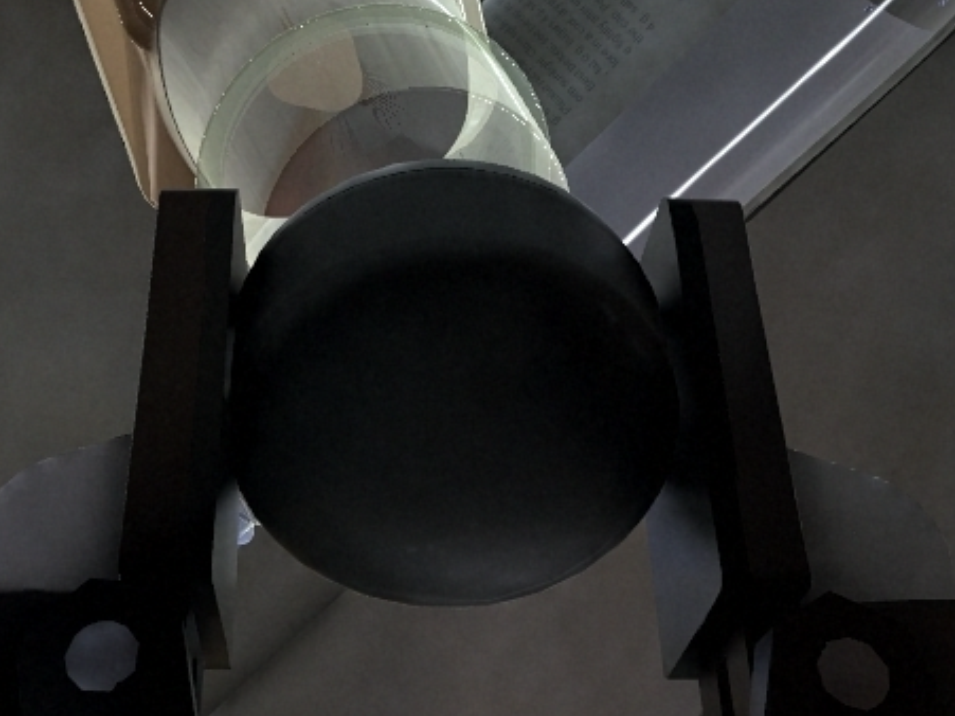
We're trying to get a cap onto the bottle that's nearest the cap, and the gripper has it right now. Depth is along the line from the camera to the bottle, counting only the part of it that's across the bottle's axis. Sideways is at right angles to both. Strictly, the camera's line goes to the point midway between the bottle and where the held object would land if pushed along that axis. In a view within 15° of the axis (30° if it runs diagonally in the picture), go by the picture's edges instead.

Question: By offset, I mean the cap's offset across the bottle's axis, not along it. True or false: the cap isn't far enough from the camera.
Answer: False
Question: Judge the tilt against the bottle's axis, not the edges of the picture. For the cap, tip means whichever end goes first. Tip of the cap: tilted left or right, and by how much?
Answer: Right by 11°
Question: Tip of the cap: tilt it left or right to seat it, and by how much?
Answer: Left by 11°
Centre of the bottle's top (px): [420, 243]
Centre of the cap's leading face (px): [441, 345]
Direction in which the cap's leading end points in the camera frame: [0.00, -0.46, 0.89]
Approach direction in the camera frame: [-0.18, -0.38, 0.91]
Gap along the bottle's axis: 5.3 mm
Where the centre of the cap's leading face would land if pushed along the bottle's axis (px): [429, 320]
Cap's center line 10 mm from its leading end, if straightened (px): [468, 398]
